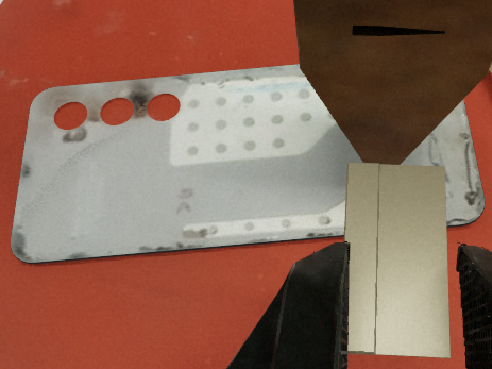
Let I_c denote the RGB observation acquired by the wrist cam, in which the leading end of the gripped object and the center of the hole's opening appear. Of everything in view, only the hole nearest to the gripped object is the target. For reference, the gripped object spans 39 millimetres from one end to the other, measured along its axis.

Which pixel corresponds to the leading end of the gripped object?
(395, 164)

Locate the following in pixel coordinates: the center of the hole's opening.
(398, 31)

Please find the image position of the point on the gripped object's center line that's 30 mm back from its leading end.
(394, 306)

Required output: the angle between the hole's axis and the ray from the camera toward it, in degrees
45.2°

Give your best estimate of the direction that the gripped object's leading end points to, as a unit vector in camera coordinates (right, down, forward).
[0.06, -0.92, 0.38]

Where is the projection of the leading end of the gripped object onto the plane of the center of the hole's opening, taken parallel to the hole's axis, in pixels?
(397, 25)

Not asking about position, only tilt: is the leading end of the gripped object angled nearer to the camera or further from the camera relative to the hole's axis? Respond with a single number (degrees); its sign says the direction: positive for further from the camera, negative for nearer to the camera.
+0.3

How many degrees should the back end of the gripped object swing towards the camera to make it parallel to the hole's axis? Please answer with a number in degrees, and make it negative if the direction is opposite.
-0.3

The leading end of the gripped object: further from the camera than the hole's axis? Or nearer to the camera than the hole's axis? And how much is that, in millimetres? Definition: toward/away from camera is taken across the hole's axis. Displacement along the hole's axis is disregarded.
Nearer, 1.8 mm

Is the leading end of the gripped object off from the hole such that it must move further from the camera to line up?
Yes
